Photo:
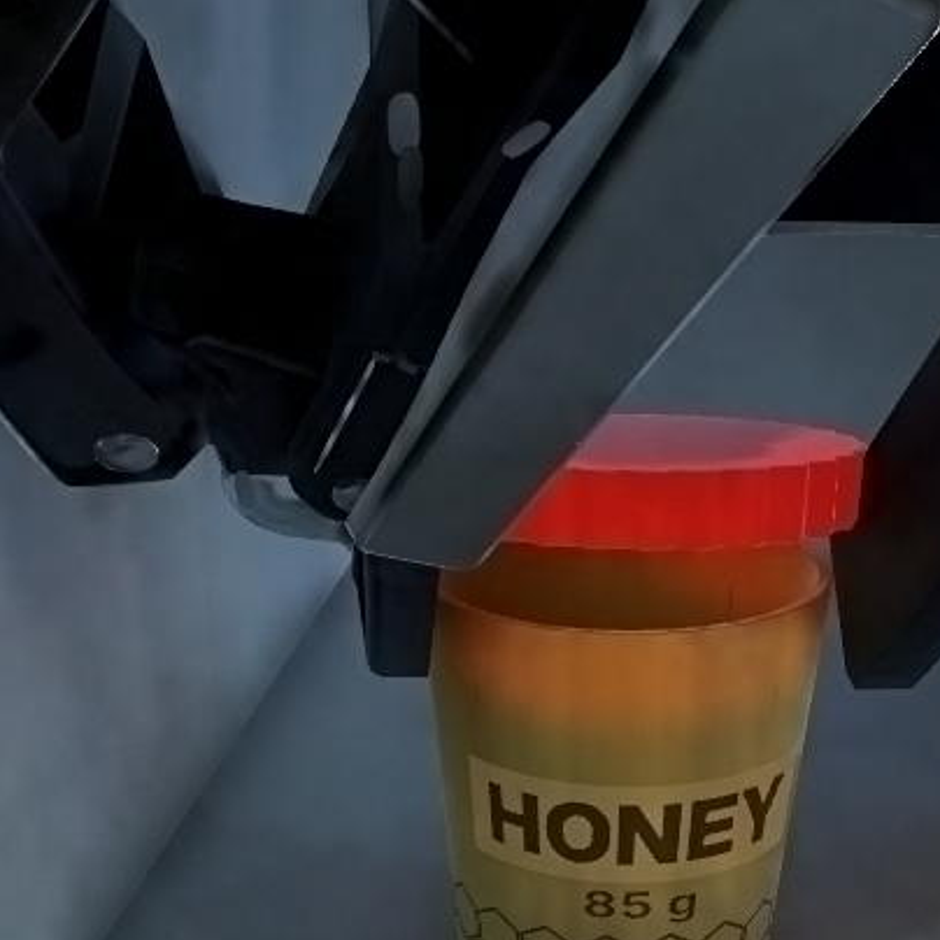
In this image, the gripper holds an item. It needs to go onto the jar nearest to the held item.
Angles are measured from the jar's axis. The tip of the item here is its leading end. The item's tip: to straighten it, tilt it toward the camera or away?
Away, by 6°.

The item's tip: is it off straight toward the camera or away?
Toward, by 6°.

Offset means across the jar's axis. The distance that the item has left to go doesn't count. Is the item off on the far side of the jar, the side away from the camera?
Yes

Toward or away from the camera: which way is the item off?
Away from the camera
